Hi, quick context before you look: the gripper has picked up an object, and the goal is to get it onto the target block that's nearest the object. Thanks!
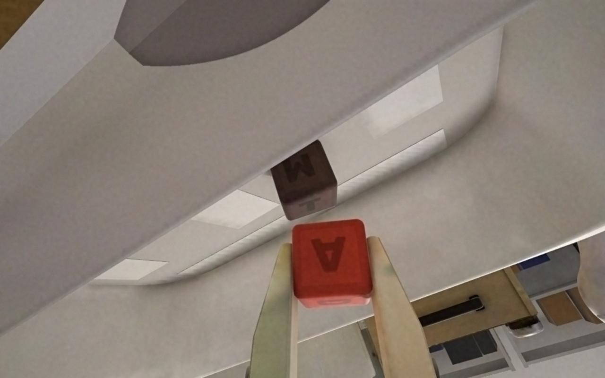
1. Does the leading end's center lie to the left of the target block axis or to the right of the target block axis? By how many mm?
right, 3.8 mm

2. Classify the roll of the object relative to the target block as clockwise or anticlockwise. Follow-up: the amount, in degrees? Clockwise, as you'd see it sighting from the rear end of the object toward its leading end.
anticlockwise, 3°

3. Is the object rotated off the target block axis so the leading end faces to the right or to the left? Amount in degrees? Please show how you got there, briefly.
Leading end at [329, 232]
30 mm back along its center line: [334, 292]
If it were straight, that would be at [350, 289]
The difference has a component of 16.5 px to the left
At about 2.12 px/mm, that's 16.5 / 2.12 = 7.8 mm
Its rear end leans asin(7.8 / 30) = 15° that way, so its leading end points to the right
Answer: right, 15°

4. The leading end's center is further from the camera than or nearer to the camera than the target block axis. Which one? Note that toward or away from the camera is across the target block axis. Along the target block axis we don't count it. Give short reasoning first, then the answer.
Leading end at [329, 232], target block at [311, 205]
Gap along the axis ≈ 24.6 mm
Pushed straight on, it lands at [313, 191]
Its miss has a component of 11.8 px nearer to the camera
Scale that way ≈ 0.69 px/mm
Offset = 11.8 / 0.69 = 17.1 mm
Answer: nearer

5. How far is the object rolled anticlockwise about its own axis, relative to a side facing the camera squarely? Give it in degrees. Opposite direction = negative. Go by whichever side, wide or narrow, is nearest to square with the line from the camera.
2

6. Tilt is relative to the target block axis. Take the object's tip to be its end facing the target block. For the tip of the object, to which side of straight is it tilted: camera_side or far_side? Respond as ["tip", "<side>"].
["tip", "far_side"]
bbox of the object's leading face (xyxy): [292, 216, 362, 245]
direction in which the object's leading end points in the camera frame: [-0.04, -0.87, 0.49]
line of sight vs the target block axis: 68°
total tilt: 16°
